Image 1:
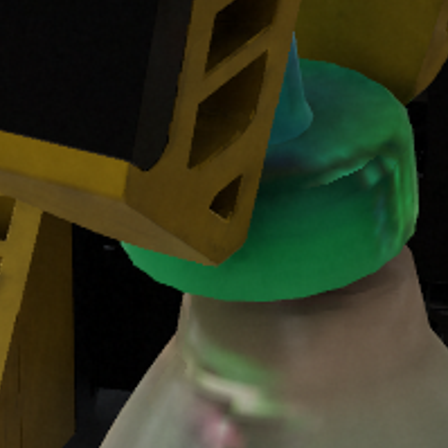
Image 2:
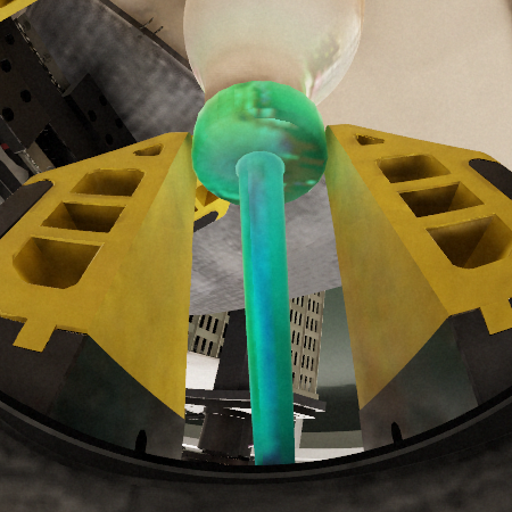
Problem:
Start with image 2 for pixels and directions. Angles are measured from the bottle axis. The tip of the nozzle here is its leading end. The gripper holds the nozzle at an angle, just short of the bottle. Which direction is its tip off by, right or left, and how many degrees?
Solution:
Left, 8.4 degrees
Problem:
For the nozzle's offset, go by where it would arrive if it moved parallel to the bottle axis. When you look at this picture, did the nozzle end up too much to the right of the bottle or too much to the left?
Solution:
right
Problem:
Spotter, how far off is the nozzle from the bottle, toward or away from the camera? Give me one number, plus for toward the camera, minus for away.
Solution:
-1.3 mm
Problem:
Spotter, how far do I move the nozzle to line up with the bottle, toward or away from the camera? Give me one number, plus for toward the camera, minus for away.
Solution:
+1.3 mm
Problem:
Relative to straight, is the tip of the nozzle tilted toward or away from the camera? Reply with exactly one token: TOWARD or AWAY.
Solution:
AWAY
